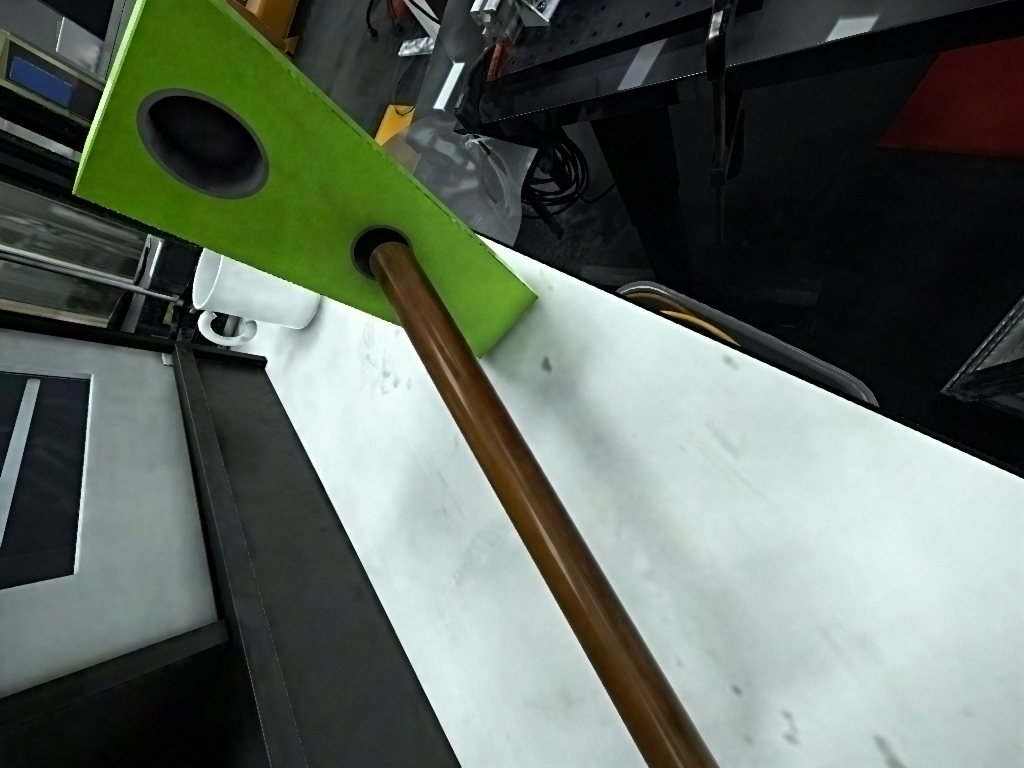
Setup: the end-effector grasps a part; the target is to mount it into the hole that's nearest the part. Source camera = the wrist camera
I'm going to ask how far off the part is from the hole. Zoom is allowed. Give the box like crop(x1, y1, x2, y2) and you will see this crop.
crop(260, 200, 460, 400)
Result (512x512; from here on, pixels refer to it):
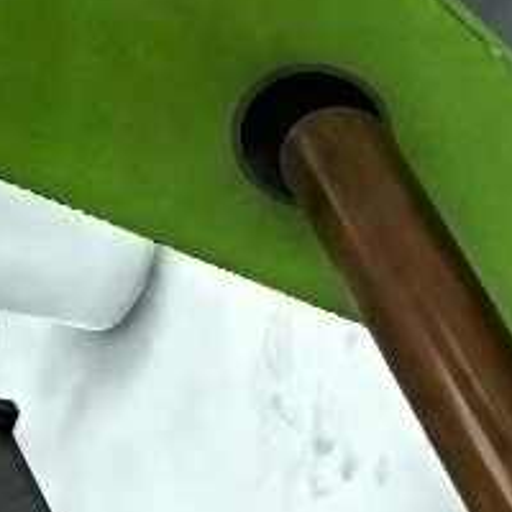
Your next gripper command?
Swing the part's back end 8° closer to the camera, pivoting on its leading end. Move the part 1.5 mm left. Then push it straight in.
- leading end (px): [334, 148]
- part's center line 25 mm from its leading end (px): [404, 270]
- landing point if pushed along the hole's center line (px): [326, 136]
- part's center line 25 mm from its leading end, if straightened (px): [400, 251]
